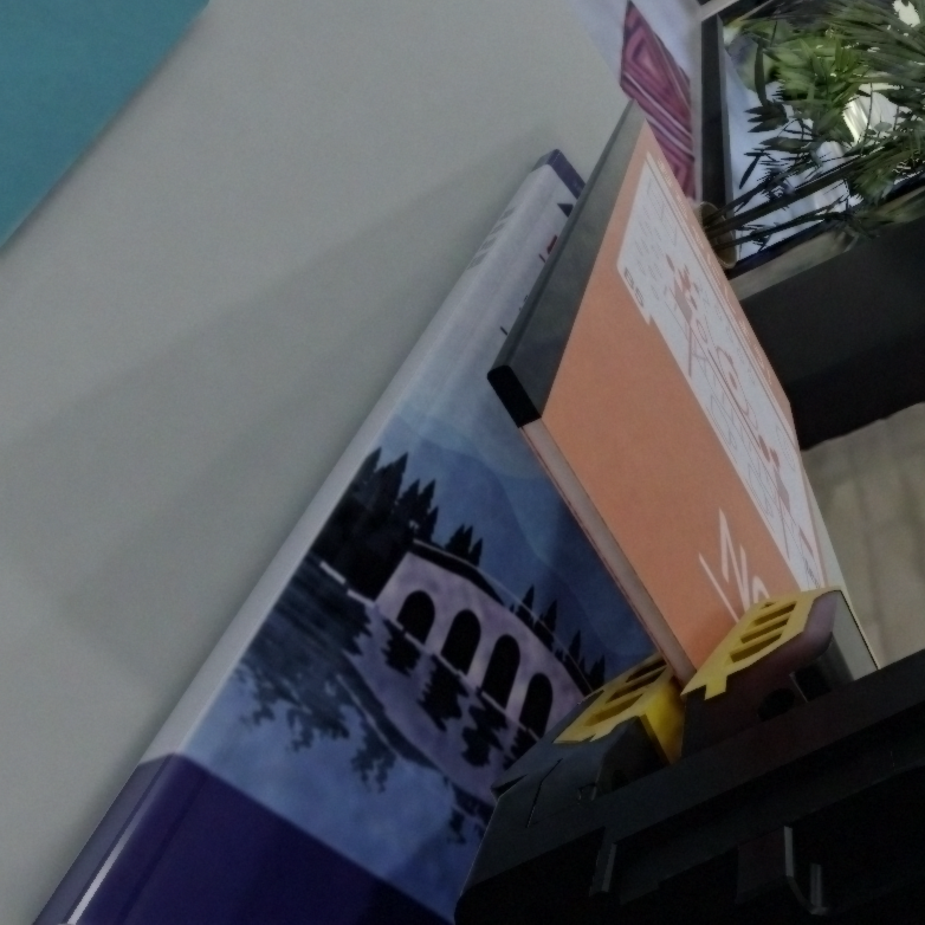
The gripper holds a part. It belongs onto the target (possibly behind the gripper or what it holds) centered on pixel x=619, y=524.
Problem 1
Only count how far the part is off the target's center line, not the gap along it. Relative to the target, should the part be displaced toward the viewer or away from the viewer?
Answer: Toward the viewer
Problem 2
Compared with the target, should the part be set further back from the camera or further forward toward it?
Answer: Further forward
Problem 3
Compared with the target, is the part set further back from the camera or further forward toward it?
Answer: Further back
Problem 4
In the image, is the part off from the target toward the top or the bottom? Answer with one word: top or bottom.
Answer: top
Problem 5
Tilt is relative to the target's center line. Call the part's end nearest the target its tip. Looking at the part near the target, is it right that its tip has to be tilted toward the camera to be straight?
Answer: No
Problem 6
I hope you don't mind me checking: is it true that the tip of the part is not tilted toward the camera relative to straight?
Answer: No
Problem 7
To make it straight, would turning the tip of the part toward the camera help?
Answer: No
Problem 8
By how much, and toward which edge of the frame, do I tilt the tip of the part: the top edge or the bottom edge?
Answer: 1.8° toward the top edge
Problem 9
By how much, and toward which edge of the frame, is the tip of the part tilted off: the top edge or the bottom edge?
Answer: 1.8° toward the bottom edge
